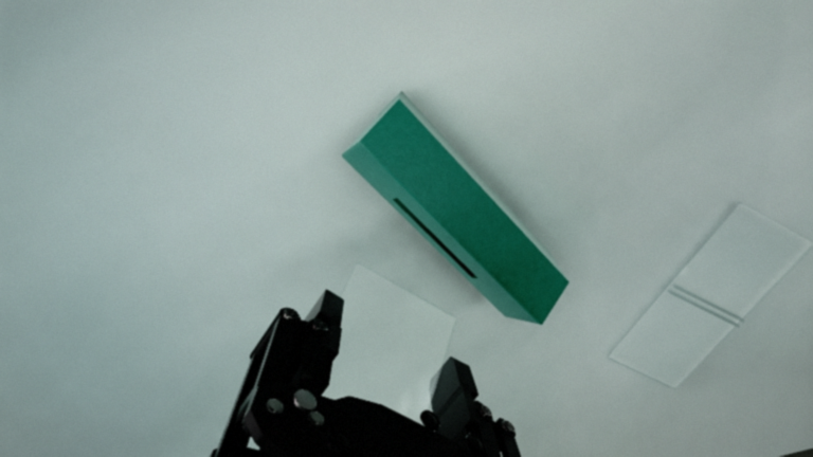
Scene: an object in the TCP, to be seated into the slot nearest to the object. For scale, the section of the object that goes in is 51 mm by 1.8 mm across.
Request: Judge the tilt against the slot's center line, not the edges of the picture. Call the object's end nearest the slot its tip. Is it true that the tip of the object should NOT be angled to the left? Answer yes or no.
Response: yes
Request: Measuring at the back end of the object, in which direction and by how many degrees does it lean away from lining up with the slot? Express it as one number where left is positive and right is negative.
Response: -15°
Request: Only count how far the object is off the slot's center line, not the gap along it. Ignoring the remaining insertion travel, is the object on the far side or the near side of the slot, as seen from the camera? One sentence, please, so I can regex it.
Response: It is on the near side.
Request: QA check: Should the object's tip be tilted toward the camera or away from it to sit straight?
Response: The tip should be tilted 13° toward the camera.
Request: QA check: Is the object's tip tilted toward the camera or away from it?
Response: The tip is tilted 13° away from the camera.
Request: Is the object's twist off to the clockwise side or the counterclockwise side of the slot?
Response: counterclockwise
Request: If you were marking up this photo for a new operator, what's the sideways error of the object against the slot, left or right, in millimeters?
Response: Right, 4.0 mm
